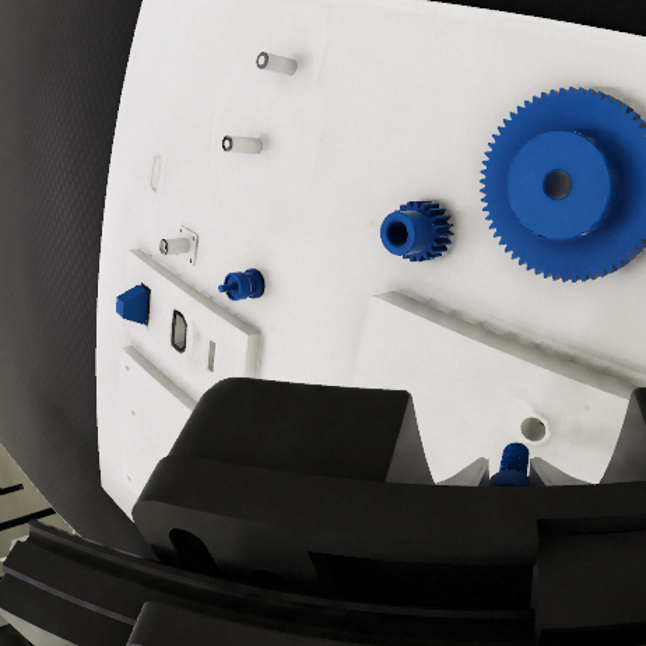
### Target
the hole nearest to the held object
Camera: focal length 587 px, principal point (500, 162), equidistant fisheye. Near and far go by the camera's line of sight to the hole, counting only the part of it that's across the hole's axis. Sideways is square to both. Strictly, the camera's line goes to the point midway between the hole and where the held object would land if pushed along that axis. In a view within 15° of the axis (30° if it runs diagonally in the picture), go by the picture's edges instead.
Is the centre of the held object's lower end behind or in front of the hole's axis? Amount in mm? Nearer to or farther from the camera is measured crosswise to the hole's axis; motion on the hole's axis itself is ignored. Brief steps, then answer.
Leading end at (516, 452), hole at (533, 429)
Gap along the axis ≈ 18.9 mm
Pushed straight in, it lands at (538, 430)
Its miss has a component of 3.0 px toward the viewer
Scale that way ≈ 2.54 px/mm
Offset = 3.0 / 2.54 = 1.2 mm
Answer: in front, 1.2 mm
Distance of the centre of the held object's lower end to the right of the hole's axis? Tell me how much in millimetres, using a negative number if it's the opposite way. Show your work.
Leading end at (516, 452), hole at (533, 429)
Gap along the axis ≈ 18.9 mm
Pushed straight in, it lands at (538, 430)
Its miss has a component of 4.2 px to the right
Scale that way ≈ 2.94 px/mm
Offset = 4.2 / 2.94 = 1.4 mm
Answer: +1.4
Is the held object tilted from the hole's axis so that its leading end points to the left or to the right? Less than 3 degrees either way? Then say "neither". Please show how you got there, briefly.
Leading end at (516, 452)
10 mm back along its center line: (513, 469)
If it were straight, that would be at (502, 465)
The difference has a component of 9.8 px to the right
At about 3.38 px/mm, that's 9.8 / 3.38 = 2.9 mm
Its tail end leans asin(2.9 / 10) = 17° that way, so its leading end points to the left
Answer: left
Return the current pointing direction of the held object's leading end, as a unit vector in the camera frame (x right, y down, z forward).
[0.10, -0.03, 0.99]
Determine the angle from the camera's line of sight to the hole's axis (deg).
31 degrees
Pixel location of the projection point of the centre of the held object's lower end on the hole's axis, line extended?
(510, 451)
